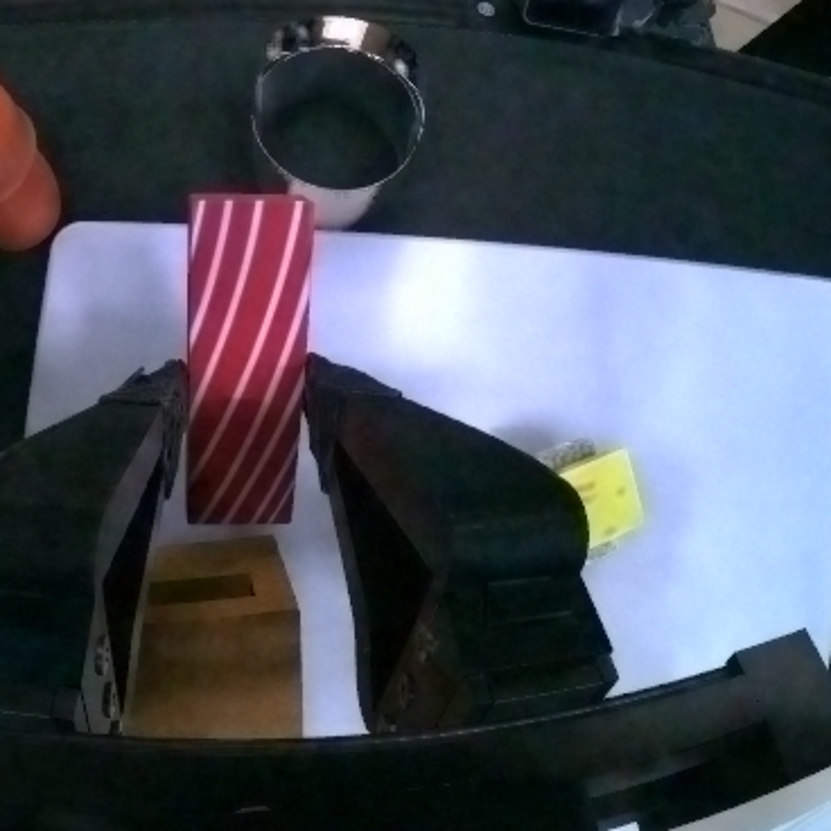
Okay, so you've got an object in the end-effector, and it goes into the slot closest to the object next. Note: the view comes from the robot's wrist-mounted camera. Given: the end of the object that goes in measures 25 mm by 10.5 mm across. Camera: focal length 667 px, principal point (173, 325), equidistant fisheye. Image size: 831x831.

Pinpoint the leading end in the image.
(237, 514)
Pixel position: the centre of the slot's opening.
(196, 589)
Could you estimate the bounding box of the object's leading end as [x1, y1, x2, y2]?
[184, 500, 291, 528]
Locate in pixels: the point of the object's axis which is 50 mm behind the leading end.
(247, 318)
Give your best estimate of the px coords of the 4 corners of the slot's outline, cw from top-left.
(142, 582), (250, 572), (255, 595), (139, 606)
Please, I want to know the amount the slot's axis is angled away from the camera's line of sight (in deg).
61°
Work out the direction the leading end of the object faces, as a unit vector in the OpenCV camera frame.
[0.00, 0.95, 0.32]
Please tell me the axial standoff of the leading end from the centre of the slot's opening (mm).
14 mm
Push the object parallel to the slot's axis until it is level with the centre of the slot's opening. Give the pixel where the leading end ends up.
(241, 566)
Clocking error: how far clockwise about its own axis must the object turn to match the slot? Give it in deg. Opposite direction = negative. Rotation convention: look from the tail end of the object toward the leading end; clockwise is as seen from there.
+2
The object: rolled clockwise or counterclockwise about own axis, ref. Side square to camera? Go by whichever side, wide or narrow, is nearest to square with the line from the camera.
Counterclockwise
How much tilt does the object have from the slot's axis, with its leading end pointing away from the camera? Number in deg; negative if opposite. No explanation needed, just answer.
+13
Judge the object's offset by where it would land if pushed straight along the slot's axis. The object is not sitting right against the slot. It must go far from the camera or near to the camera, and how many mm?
Near to the camera, by 10 mm.
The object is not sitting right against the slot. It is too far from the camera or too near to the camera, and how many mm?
Too far from the camera, by 10 mm.
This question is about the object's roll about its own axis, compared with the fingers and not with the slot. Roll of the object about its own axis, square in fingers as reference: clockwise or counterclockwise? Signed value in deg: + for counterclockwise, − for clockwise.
+5
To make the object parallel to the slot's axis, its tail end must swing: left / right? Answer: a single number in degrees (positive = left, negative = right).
+6
